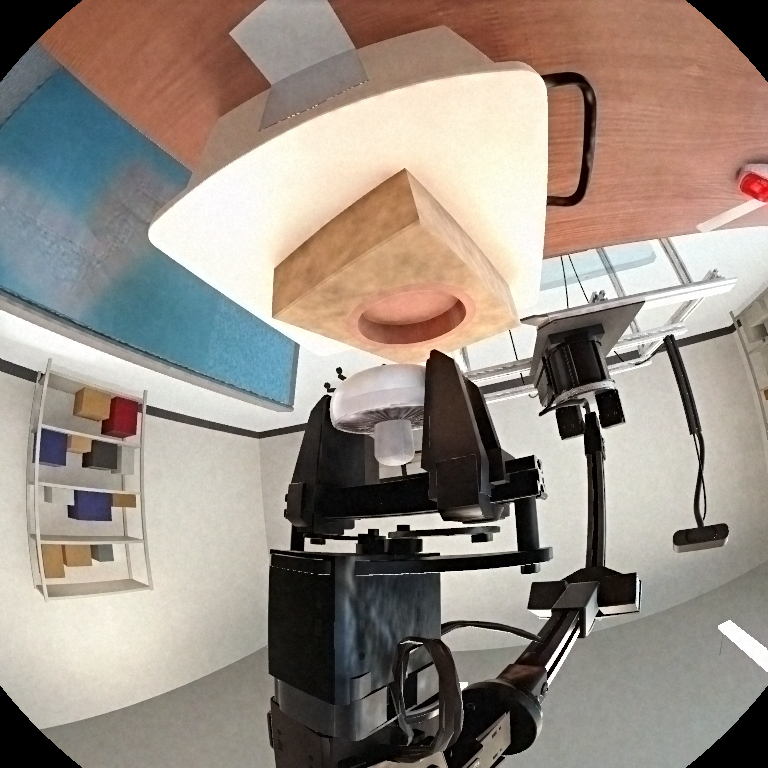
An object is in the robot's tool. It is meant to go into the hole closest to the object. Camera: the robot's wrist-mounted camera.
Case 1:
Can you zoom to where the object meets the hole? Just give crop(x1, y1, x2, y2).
crop(210, 190, 530, 510)
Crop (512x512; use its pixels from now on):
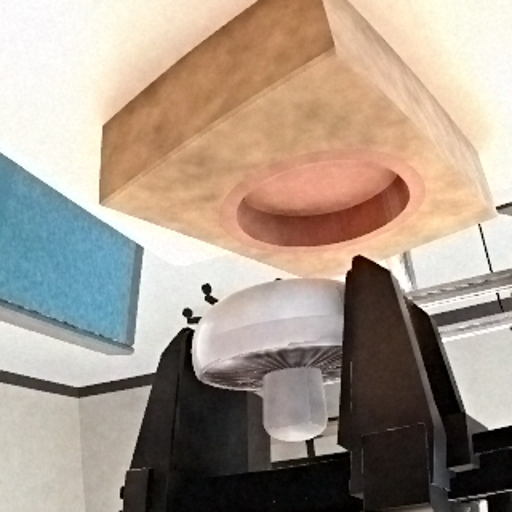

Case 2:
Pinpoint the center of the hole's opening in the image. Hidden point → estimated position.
(324, 209)

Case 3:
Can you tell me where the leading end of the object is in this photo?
(287, 301)

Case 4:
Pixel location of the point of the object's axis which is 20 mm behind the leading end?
(297, 383)

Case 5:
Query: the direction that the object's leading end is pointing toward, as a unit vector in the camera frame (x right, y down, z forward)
[-0.11, -0.94, 0.33]

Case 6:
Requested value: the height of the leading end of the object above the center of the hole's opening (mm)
27.6

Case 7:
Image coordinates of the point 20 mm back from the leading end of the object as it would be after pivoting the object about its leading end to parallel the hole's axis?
(298, 383)

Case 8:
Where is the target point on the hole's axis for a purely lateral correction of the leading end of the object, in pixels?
(340, 304)

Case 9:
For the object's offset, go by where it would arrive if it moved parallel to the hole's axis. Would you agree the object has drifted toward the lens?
Yes

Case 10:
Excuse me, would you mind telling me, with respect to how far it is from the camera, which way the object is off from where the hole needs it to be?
Too near the camera
